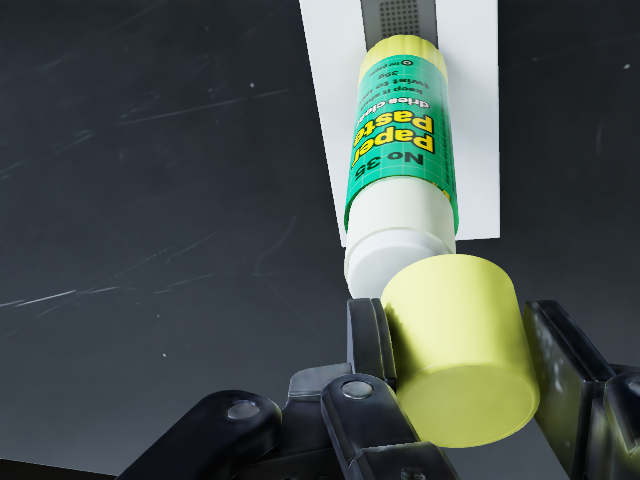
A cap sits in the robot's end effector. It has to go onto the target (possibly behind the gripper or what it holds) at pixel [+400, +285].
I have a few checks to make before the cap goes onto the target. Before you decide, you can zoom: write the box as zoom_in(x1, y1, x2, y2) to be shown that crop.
zoom_in(280, 160, 580, 460)
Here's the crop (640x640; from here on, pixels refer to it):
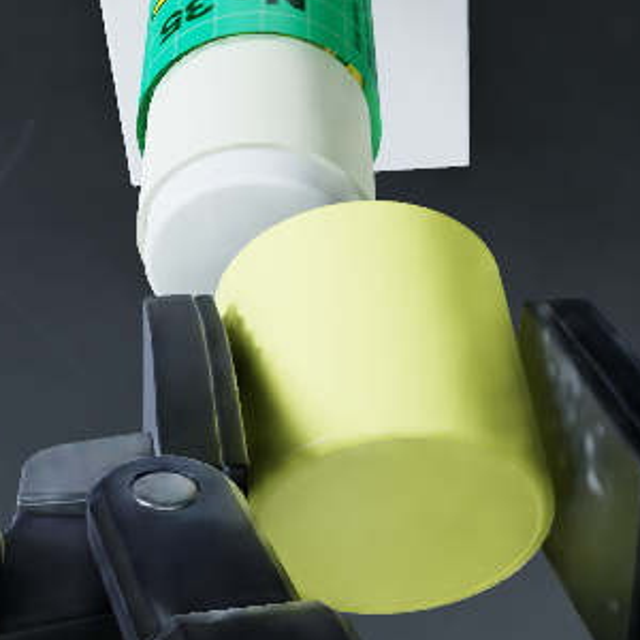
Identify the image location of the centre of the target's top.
(256, 266)
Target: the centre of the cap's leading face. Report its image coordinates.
(356, 302)
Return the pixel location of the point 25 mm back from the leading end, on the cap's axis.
(389, 495)
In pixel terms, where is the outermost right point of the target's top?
(371, 265)
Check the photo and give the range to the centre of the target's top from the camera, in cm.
18.1 cm
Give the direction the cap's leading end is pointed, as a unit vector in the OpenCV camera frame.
[0.00, -0.67, 0.74]
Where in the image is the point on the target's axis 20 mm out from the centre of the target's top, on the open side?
(254, 399)
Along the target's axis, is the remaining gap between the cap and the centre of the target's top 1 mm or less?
No
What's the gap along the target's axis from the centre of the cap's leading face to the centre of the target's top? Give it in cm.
0.56 cm
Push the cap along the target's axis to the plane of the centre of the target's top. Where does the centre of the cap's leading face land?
(354, 267)
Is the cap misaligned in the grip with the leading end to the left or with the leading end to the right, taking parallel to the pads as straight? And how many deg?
Right, 0.7°
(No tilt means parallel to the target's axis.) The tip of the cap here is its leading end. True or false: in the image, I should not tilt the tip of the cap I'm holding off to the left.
True
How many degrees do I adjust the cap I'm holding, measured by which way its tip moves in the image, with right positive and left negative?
4.9°
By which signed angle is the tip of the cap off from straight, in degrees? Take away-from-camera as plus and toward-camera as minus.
-4.6°
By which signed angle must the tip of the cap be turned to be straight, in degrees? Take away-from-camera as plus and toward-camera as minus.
+4.6°
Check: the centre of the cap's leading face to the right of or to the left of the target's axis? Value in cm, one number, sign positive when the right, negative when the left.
1.07
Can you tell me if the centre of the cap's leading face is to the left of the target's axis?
No
